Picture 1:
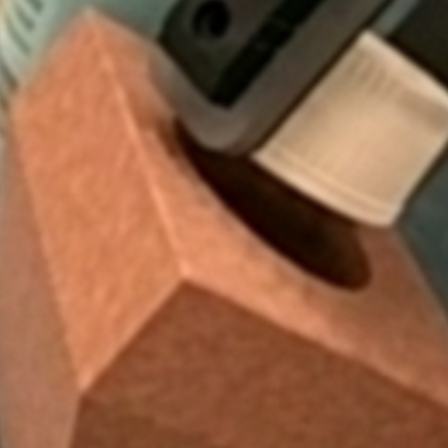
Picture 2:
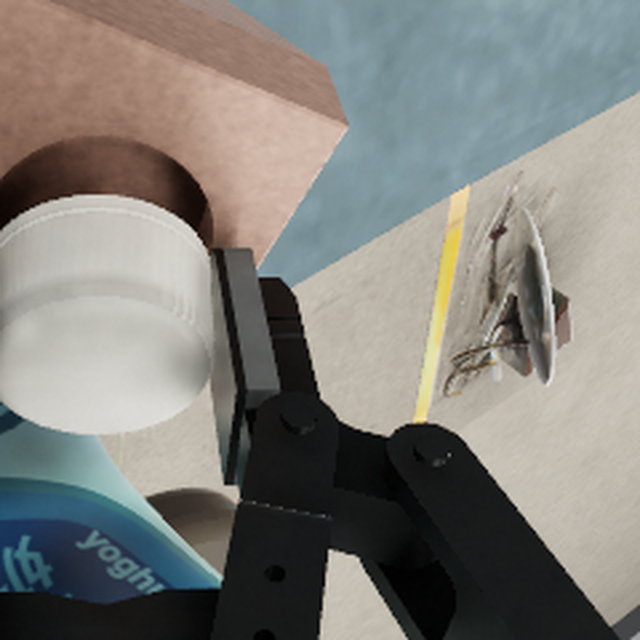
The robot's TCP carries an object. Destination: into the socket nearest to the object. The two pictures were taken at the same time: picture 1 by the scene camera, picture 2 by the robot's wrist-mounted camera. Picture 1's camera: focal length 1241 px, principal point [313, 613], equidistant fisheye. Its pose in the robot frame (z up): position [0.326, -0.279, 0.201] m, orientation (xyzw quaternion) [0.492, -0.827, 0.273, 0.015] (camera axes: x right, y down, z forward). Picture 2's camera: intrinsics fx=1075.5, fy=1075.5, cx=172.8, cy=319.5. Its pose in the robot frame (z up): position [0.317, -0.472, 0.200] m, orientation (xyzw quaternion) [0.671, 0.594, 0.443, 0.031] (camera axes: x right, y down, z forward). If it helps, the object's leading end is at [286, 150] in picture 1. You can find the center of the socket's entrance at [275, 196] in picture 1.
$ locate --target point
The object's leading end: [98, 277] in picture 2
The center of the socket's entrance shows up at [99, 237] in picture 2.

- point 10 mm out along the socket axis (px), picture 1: [317, 152]
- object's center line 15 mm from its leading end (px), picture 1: [340, 74]
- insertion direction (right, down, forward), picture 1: [-0.66, 0.56, 0.49]
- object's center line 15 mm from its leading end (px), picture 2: [98, 343]
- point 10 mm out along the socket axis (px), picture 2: [99, 270]
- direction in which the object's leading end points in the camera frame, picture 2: [-0.05, -0.76, 0.65]
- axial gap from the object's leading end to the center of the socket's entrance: 6.1 mm
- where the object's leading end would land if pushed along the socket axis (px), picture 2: [97, 257]
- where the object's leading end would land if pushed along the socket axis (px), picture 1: [261, 177]
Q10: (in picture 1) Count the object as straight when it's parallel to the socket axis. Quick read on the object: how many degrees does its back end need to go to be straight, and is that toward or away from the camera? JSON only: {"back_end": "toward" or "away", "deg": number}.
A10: {"back_end": "toward", "deg": 5}
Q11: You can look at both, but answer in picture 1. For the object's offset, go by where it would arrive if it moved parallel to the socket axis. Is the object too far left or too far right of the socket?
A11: left
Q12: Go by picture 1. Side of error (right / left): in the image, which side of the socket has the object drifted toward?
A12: Left
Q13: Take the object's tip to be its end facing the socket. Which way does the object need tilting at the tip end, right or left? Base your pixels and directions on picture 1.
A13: Left
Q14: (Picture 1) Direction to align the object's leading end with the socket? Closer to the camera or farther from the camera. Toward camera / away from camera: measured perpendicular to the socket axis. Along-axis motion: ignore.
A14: closer
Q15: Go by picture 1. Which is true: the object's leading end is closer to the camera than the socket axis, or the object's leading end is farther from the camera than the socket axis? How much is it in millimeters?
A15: 2.4 mm farther
